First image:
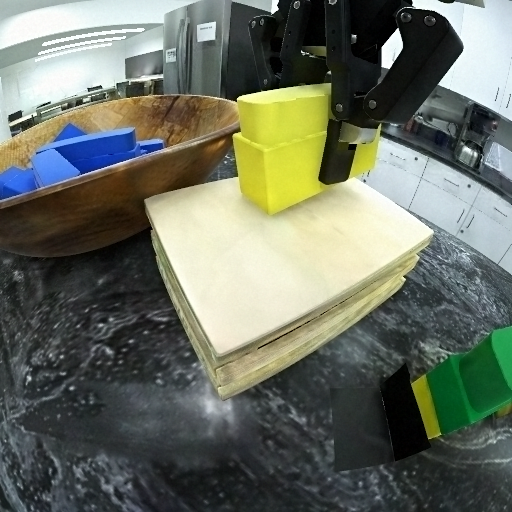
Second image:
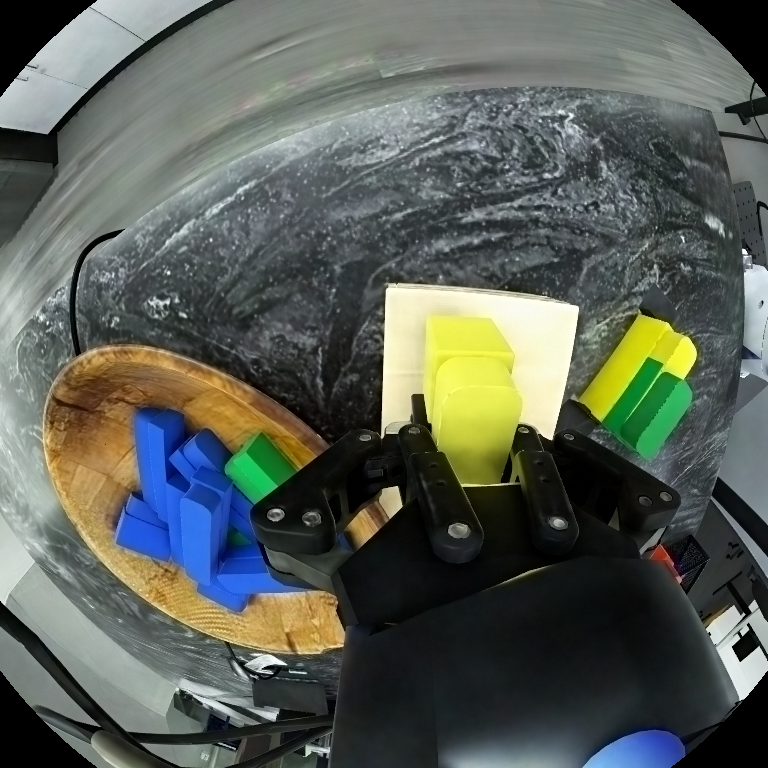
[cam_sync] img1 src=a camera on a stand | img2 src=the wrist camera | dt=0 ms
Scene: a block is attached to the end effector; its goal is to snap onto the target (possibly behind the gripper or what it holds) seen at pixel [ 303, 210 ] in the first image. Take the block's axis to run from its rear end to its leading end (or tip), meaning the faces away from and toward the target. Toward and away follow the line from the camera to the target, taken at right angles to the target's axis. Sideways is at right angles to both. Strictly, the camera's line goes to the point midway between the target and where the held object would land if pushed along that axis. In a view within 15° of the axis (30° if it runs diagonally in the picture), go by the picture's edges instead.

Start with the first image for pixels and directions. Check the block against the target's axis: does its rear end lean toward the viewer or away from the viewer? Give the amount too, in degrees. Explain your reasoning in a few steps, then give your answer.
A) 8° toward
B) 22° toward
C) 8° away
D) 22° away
If it were straight, the block would be seen about 68° from end-on
It's seen about 60° from end-on
Its rear end leans 68 - 60 = 8° toward the viewer, so its leading end points away from the viewer
Answer: A
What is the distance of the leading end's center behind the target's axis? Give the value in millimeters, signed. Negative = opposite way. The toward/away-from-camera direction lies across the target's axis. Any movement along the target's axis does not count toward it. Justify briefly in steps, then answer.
The first image: leading end at [314, 176], target at [303, 210]
The second image: leading end at [451, 400], target at [473, 430]
Let g be the gap along the axis, d the offset away from the first image's camera, and s the offset to the right in the first image
s ≈ 2.5 mm
In the first image it looks 23.6 mm out along the axis: 0.87 g + 0.5 d = 23.6
In the second image it looks -19.3 mm out along the axis: 0.52 g - 0.83 d - 0.21 s = -19.3
Solving: g = 10.4 mm, d = 29.1 mm
Answer: 29.1
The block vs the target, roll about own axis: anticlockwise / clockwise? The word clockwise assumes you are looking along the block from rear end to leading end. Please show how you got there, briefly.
Across its leading end, its midline runs from [298, 168] to [331, 187]
Matched to the target, that would run from [299, 167] to [331, 187]
So it's rolled about 2° anticlockwise
Answer: anticlockwise
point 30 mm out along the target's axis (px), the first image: [313, 162]
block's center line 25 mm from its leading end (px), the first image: [316, 142]
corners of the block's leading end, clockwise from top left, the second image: [426, 315], [492, 317], [467, 463], [417, 463]
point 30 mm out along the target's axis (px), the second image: [485, 457]
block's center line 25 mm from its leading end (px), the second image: [457, 430]
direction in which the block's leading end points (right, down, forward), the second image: [0.05, -0.52, 0.85]
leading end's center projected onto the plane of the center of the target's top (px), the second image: [448, 393]
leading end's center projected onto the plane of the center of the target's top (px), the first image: [311, 190]
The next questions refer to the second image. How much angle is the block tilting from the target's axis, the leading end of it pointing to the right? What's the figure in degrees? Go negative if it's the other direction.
5
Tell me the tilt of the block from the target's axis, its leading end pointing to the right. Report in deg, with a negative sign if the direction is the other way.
5
